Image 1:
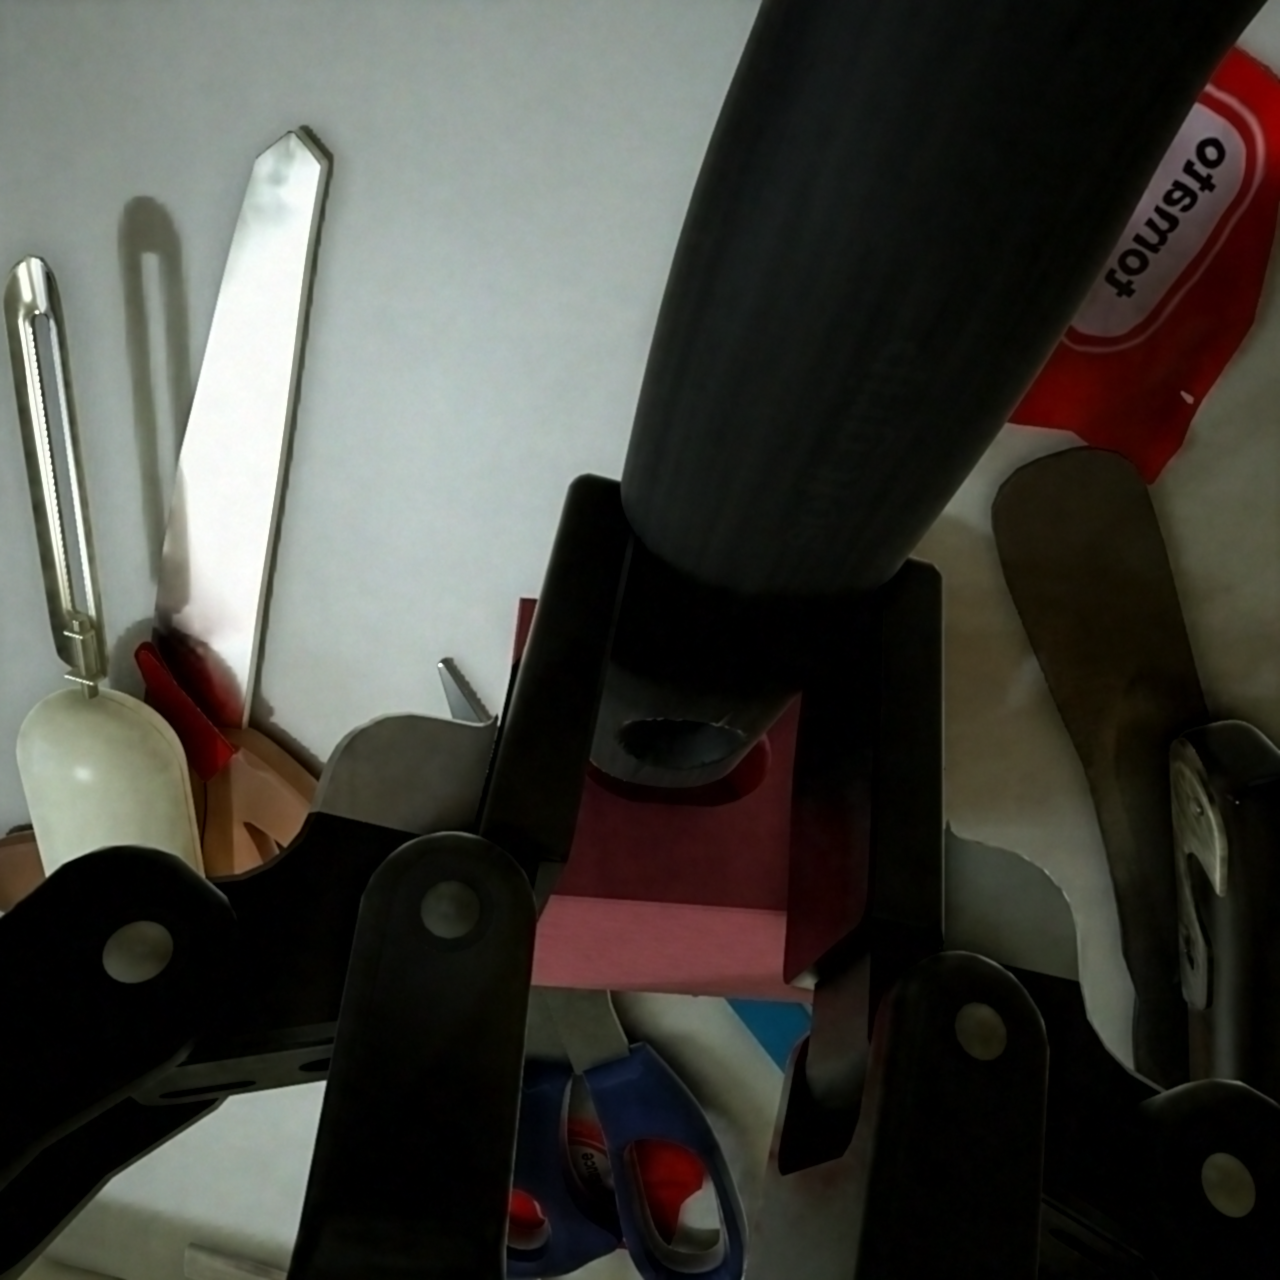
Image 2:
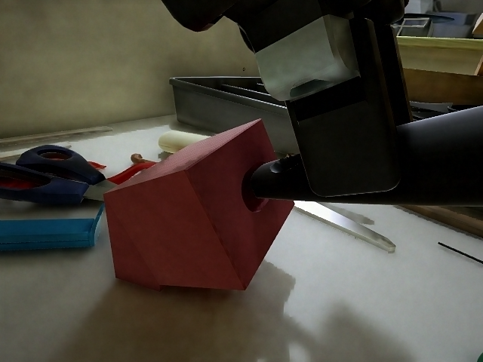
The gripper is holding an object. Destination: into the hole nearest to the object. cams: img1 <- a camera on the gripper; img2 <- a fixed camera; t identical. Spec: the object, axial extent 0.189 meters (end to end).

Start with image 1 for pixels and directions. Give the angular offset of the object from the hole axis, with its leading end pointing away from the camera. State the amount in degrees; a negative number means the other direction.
-3.6
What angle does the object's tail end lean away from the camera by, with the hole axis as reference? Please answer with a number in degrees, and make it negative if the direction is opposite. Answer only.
3.6
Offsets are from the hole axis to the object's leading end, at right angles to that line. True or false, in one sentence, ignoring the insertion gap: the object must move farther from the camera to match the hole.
True, it must move farther from the camera.
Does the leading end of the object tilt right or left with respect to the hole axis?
left
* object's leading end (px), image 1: [656, 753]
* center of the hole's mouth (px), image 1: [674, 748]
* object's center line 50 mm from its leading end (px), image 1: [767, 505]
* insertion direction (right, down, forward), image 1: [-0.09, 0.52, 0.85]
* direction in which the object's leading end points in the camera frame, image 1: [-0.19, 0.54, 0.82]
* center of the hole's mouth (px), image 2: [259, 185]
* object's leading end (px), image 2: [261, 179]
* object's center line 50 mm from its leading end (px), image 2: [414, 162]
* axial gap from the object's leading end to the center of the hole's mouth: 0.5 mm
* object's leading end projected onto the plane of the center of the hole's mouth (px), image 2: [260, 180]
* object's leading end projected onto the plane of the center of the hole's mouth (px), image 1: [655, 755]
